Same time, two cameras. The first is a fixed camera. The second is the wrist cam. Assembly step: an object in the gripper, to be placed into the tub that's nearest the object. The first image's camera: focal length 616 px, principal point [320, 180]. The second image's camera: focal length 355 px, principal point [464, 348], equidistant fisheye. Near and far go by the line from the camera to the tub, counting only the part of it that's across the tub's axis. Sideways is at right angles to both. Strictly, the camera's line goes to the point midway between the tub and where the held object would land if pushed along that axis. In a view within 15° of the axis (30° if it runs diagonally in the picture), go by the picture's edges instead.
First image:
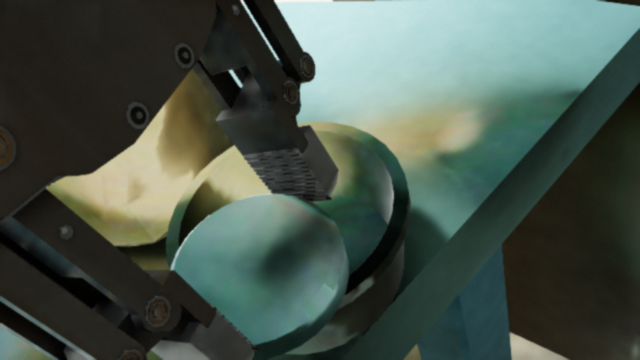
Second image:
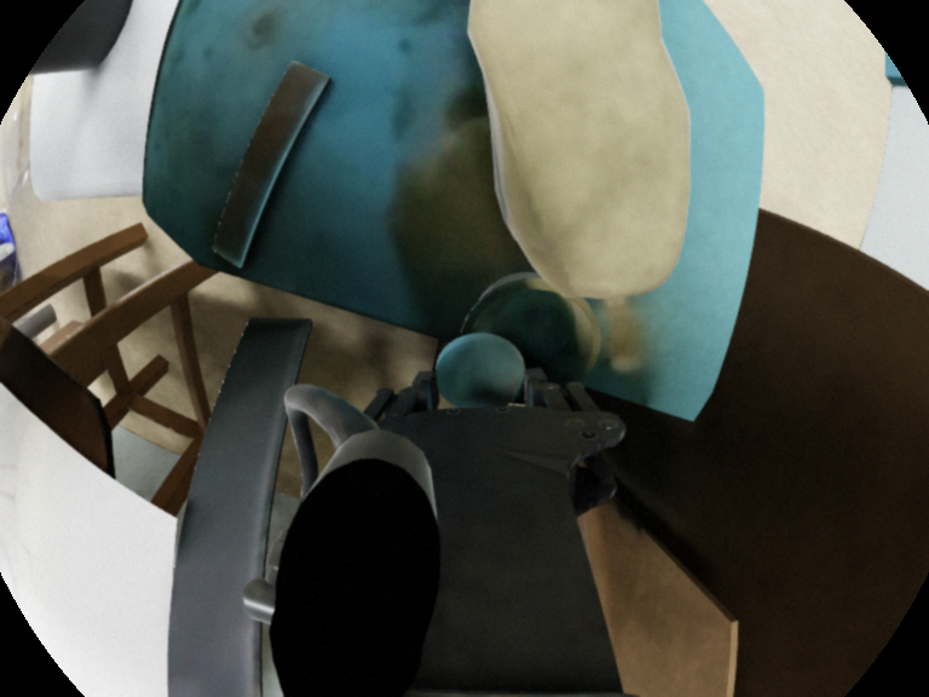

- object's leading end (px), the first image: [264, 282]
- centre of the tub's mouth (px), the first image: [282, 209]
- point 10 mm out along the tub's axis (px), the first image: [271, 186]
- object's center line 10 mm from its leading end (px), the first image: [253, 260]
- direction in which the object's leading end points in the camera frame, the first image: [0.21, 0.66, 0.72]
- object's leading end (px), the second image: [480, 368]
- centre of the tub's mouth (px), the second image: [531, 349]
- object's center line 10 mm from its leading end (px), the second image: [480, 380]
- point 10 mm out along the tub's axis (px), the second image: [533, 360]
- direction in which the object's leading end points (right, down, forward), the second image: [0.03, -0.56, 0.83]
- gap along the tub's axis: 4.1 mm
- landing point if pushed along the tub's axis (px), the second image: [480, 363]
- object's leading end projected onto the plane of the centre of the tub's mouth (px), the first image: [269, 291]
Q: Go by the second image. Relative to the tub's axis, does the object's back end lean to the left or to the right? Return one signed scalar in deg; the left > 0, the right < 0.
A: -1
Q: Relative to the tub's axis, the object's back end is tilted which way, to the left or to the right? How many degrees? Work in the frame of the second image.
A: right, 1°
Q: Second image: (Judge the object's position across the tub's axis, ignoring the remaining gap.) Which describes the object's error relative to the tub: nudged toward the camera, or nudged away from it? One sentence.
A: It's nudged away from the camera.
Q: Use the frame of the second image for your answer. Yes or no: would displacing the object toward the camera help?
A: Yes
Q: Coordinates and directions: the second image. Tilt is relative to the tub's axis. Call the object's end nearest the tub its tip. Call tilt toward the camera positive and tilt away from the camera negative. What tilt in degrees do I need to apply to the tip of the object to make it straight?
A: -3°
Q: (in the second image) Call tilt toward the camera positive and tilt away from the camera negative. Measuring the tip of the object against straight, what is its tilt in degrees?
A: +3°
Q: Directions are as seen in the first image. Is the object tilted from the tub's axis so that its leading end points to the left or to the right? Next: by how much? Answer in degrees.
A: left, 3°
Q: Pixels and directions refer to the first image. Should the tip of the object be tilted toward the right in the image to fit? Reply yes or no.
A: yes
